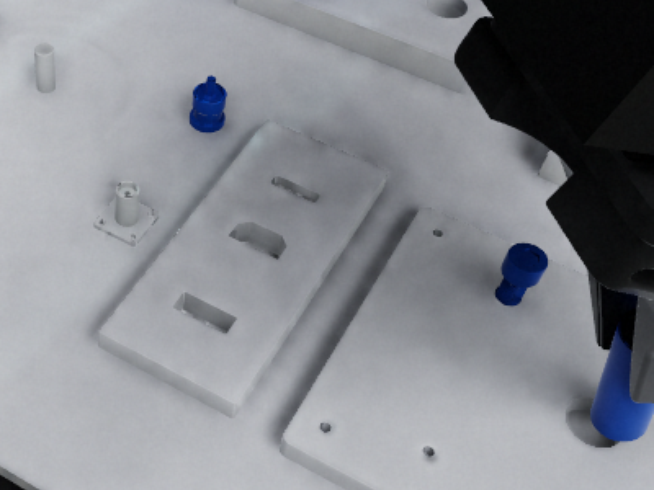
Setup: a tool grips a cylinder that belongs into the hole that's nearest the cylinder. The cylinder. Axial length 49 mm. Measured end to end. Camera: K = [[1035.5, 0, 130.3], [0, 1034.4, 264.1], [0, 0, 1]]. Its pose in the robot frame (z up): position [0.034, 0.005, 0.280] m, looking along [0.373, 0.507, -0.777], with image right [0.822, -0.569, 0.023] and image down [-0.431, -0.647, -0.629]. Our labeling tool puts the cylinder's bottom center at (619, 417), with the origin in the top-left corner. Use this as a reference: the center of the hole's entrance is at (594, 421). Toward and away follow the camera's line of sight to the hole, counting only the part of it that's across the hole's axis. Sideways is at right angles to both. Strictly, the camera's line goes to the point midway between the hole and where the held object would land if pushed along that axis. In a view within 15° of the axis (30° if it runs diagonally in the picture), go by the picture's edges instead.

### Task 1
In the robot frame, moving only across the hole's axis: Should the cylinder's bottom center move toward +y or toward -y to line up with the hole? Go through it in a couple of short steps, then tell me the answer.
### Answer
Move to the right ≈ -4.6 mm, along [0.21, -0.98, 0.00]
Move away from the viewer ≈ -2.5 mm, along [0.98, 0.21, 0.00]
y: -4.6 × -0.98 + -2.5 × 0.21 = 4.0 mm
So: +y

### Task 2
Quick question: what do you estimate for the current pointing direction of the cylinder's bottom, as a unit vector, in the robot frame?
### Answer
[0.21, -0.09, -0.97]

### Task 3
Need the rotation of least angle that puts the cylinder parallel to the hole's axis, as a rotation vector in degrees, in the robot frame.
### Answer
[5, 12, 0]

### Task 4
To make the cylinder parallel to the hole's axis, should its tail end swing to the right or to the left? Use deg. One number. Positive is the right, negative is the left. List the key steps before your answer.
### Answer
Bottom at (619, 417)
10 mm back along its center line: (625, 401)
If it were straight, that would be at (632, 400)
The difference has a component of 5.0 px to the left
At about 3.87 px/mm, that's 5.0 / 3.87 = 1.3 mm
Its tail end leans asin(1.3 / 10) = 7° that way, so its bottom points to the right
So: 7

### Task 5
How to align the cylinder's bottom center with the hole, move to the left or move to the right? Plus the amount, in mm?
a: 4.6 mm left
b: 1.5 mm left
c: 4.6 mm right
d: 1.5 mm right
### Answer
a

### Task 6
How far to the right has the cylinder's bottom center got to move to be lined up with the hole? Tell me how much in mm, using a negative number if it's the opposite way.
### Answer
-4.6

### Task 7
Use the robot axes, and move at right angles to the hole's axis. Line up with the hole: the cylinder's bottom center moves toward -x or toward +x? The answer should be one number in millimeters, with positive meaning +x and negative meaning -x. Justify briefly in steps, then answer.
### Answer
Move to the right ≈ -4.6 mm, along [0.21, -0.98, 0.00]
Move away from the viewer ≈ -2.5 mm, along [0.98, 0.21, 0.00]
x: -4.6 × 0.21 + -2.5 × 0.98 = -3.4 mm
So: -3.4

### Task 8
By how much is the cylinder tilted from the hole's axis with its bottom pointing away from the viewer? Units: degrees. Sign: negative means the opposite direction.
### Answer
11

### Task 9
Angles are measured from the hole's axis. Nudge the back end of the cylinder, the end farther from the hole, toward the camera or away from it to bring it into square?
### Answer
Away from it
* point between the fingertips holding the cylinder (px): (630, 374)
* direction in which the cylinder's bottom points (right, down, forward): [0.20, 0.58, 0.79]
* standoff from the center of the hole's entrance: 4.6 mm
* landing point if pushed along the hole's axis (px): (613, 425)
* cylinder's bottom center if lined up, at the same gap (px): (600, 413)
